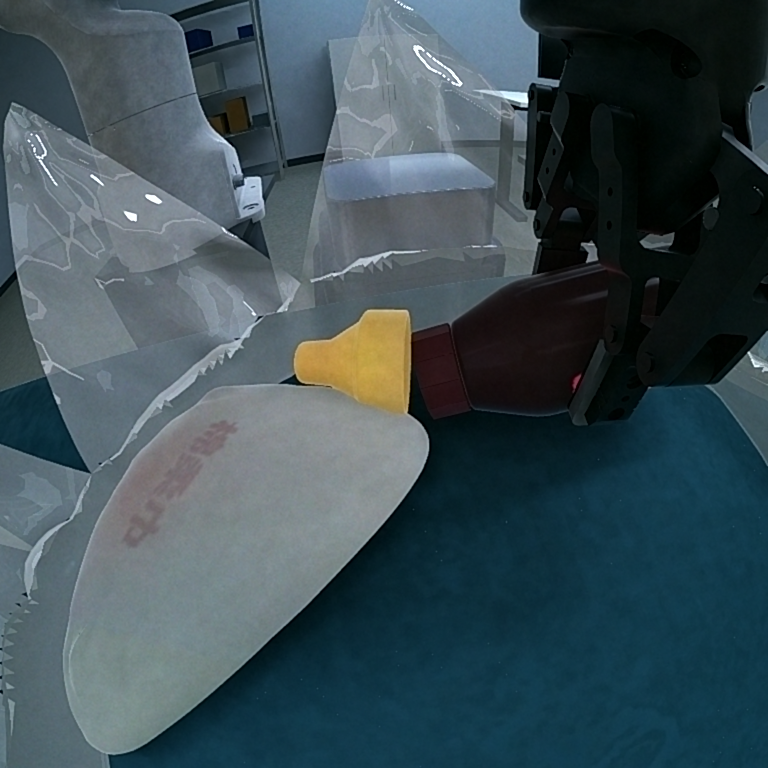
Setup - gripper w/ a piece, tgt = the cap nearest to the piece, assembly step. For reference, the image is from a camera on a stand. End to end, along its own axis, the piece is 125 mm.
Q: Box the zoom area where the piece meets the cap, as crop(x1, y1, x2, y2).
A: crop(380, 200, 660, 480)
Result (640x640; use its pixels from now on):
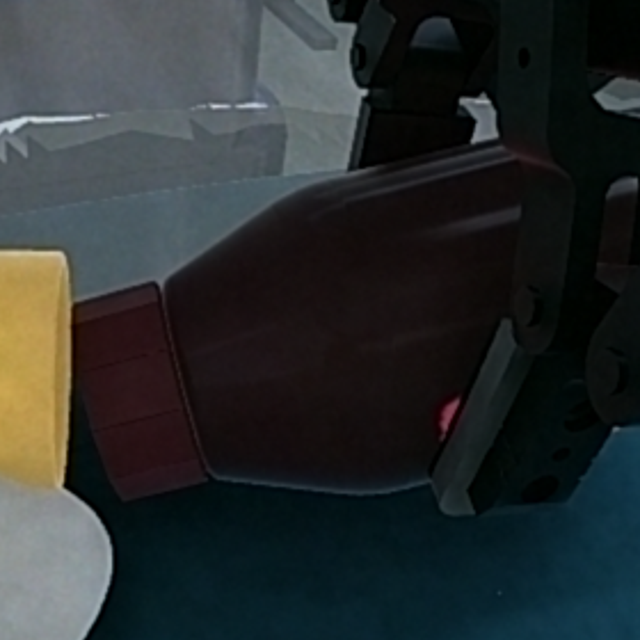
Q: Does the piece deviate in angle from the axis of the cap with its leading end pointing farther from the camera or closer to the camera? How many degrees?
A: Farther, 8 deg
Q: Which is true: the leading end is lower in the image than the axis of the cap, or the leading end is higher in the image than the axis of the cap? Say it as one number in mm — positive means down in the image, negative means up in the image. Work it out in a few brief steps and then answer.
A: Leading end at (101, 402), cap at (63, 375)
Gap along the axis ≈ 6.7 mm
Pushed straight in, it lands at (64, 401)
Its miss has a component of 25.3 px down in the image
Scale that way ≈ 5.64 px/mm
Offset = 25.3 / 5.64 = 4.5 mm
Final answer: 4.5
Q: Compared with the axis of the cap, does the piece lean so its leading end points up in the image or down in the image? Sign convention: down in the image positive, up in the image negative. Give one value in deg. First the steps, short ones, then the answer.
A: Leading end at (101, 402)
50 mm back along its center line: (370, 332)
If it were straight, that would be at (370, 409)
The difference has a component of 75.6 px up in the image
At about 5.56 px/mm, that's 75.6 / 5.56 = 13.6 mm
Its back end leans asin(13.6 / 50) = 16° that way, so its leading end points down in the image
Final answer: 16
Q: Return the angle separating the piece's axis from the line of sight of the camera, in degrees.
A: 81 deg
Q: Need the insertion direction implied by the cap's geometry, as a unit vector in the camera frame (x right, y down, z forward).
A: [-0.99, -0.03, 0.13]
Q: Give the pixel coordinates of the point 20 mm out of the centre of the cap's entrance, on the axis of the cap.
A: (178, 378)
